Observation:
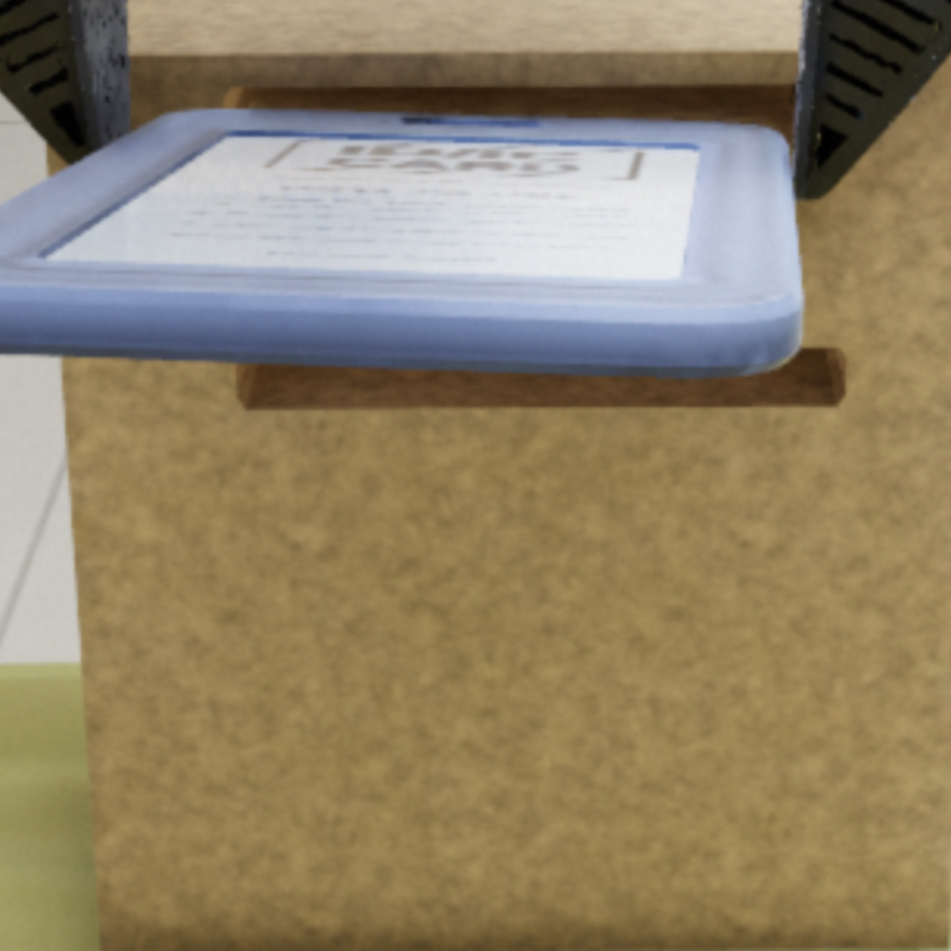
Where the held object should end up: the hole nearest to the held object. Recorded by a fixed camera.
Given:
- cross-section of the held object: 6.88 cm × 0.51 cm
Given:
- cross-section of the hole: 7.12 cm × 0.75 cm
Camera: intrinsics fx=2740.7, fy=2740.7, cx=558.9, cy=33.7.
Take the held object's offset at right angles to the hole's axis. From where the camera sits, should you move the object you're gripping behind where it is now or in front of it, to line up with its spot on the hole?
In front
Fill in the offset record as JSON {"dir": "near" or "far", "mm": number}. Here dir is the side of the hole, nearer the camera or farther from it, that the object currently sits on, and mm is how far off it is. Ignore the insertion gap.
{"dir": "far", "mm": 1}
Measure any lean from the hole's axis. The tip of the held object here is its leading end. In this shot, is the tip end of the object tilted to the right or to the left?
It's tilted to the right.
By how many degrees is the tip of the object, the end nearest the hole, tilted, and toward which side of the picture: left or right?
5° to the right
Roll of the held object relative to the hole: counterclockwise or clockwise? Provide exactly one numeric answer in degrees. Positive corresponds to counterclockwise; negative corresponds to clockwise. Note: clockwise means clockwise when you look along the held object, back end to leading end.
-1
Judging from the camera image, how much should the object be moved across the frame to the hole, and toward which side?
7 mm toward the right
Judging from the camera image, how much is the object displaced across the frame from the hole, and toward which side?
7 mm toward the left
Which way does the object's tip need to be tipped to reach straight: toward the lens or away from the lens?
Toward the lens, by 12°.
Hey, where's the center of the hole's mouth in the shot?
(538, 117)
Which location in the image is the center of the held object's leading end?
(476, 136)
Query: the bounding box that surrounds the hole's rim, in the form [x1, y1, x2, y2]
[222, 84, 853, 150]
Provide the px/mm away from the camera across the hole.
8.3
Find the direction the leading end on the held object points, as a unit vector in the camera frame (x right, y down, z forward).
[0.07, -0.09, 0.99]
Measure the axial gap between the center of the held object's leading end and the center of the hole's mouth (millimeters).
6 mm
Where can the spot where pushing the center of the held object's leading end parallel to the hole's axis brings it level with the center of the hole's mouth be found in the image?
(478, 119)
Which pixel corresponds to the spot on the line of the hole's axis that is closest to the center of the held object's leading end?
(537, 134)
